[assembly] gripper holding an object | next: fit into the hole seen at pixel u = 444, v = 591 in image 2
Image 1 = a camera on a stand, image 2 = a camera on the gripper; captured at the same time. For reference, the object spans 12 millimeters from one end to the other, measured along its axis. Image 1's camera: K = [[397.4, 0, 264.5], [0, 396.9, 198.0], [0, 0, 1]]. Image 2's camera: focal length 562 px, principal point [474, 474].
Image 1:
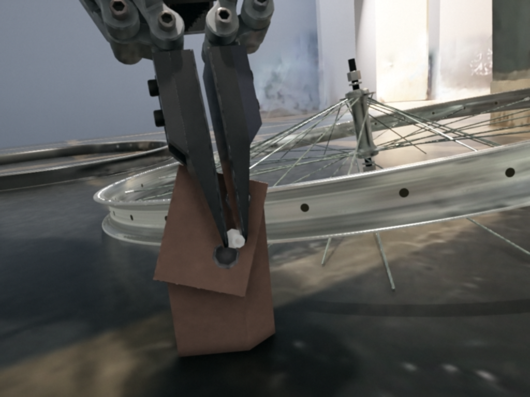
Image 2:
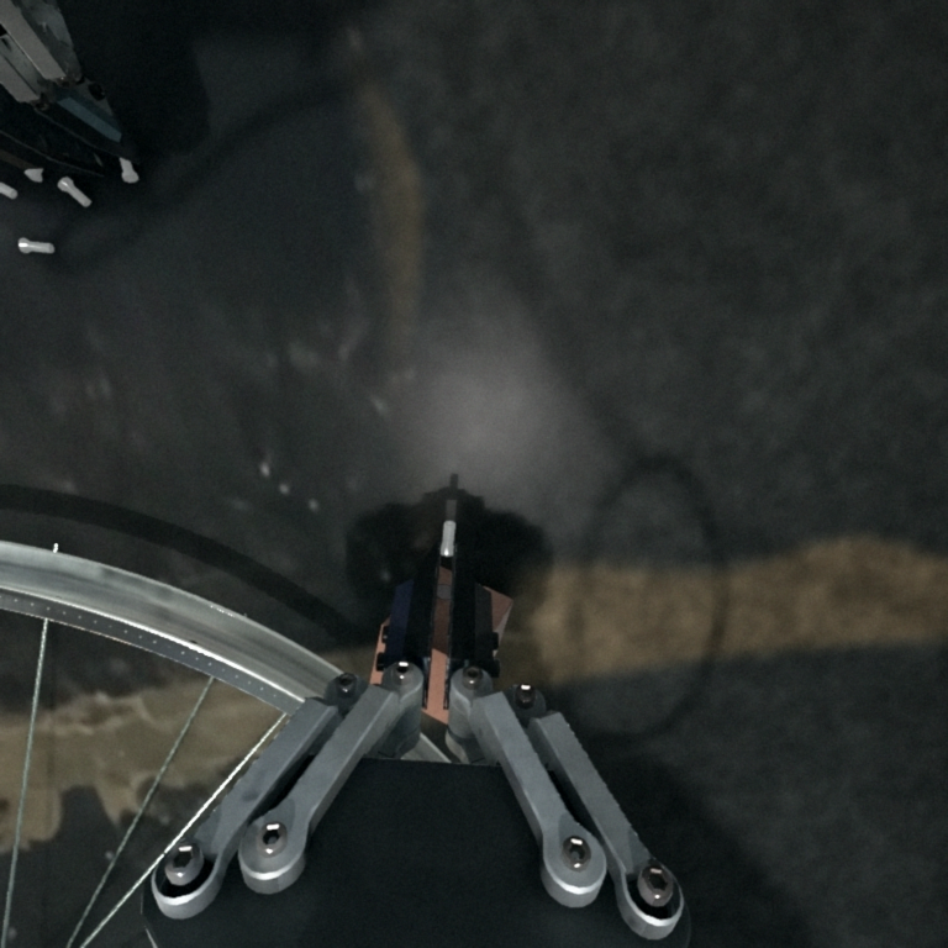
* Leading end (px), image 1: [232, 238]
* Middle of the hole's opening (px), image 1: [226, 255]
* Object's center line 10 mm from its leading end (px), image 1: [237, 240]
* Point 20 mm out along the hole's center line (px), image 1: [225, 261]
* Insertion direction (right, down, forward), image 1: [-0.09, 0.04, 0.99]
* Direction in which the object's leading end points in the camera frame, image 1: [-0.22, 0.03, 0.98]
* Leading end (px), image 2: [446, 553]
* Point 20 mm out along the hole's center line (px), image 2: [456, 549]
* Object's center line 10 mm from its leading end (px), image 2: [449, 529]
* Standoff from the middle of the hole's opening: 22.0 mm
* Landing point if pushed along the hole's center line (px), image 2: [434, 602]
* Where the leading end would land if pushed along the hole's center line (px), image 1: [232, 234]

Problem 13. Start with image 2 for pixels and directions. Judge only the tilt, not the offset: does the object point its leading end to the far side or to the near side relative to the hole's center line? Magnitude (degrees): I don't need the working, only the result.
2 degrees to the near side

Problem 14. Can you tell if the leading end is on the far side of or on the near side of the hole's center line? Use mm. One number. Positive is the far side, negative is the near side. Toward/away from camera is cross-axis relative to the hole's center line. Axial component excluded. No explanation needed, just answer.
-7.3

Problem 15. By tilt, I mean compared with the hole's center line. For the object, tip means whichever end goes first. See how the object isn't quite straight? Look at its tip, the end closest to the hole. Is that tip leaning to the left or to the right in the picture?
Right

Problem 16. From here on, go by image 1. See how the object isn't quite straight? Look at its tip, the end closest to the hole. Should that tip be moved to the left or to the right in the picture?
Right
